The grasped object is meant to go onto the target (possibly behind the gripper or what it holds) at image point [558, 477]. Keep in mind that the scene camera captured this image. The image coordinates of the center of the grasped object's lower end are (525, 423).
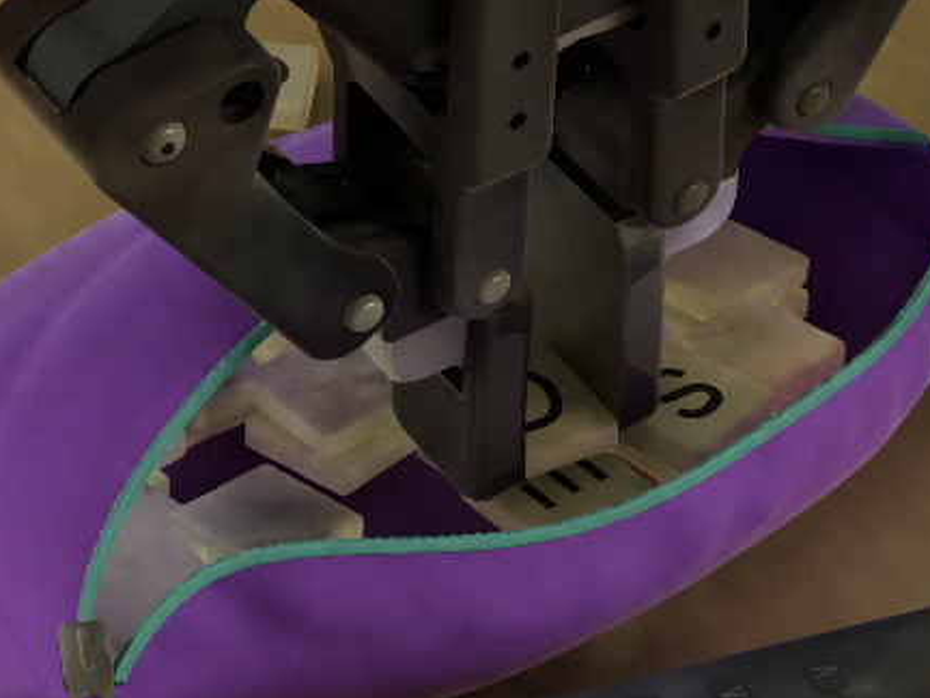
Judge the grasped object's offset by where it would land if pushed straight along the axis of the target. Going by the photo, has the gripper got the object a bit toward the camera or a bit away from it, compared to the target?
A bit away from the camera, 5.7 mm.
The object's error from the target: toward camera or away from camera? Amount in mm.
Away from camera, 5.7 mm.
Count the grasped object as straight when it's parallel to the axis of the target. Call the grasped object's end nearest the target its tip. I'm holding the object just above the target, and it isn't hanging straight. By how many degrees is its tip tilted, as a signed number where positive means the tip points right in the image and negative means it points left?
3°
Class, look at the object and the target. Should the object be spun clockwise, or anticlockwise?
anticlockwise
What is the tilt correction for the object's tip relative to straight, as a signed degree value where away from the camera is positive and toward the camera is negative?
-9°
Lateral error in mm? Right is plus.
-4.8 mm
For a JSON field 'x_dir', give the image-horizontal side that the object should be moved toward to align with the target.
right
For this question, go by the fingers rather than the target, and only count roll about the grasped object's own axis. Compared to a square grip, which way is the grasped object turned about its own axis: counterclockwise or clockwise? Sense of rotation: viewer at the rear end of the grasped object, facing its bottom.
clockwise
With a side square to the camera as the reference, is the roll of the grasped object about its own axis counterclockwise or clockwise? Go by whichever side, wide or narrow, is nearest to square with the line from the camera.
counterclockwise
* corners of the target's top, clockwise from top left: (456, 469), (563, 415), (660, 485), (553, 542)
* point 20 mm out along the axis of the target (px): (568, 355)
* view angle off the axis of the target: 51°
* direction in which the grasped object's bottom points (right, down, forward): [0.04, 0.68, 0.73]
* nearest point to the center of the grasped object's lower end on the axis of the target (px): (560, 452)
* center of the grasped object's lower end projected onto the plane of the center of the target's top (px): (524, 447)
